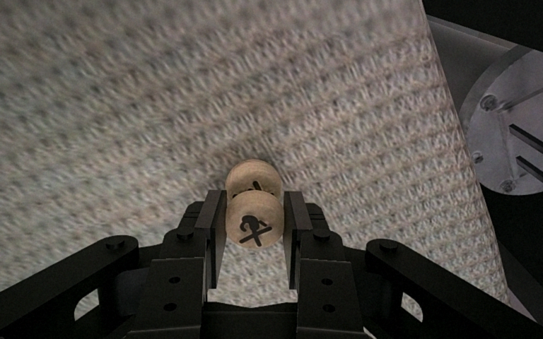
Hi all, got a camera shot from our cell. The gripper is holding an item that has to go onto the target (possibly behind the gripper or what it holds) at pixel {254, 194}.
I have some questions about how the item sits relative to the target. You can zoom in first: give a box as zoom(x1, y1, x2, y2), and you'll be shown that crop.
zoom(190, 150, 310, 270)
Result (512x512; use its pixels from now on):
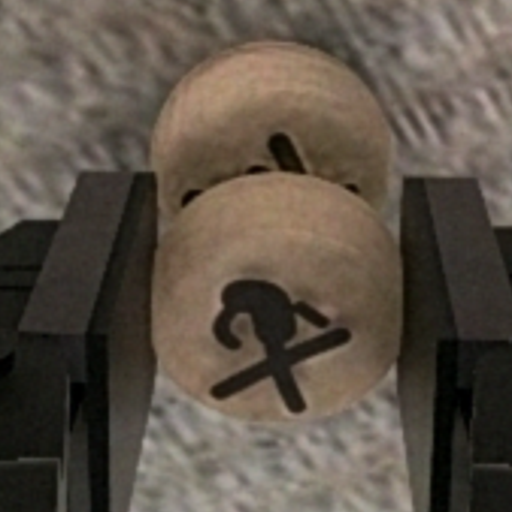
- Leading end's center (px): [278, 264]
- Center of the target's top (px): [274, 189]
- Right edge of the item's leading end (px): [400, 256]
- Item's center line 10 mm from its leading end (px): [276, 331]
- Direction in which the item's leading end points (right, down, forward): [-0.02, -0.54, 0.84]
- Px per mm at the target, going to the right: 9.9
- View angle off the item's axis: 39°
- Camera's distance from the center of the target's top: 16.9 cm
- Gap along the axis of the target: 8.3 mm
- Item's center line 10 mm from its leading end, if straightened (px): [285, 326]
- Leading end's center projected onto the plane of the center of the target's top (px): [273, 217]

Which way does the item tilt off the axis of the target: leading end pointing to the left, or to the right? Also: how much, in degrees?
5° right

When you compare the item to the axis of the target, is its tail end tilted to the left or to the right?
Left

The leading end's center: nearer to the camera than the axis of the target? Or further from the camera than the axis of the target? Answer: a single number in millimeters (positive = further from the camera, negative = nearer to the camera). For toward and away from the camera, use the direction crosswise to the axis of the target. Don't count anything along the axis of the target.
+3.4

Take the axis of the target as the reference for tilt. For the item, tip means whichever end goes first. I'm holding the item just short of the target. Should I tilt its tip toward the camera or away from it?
Away from the camera.
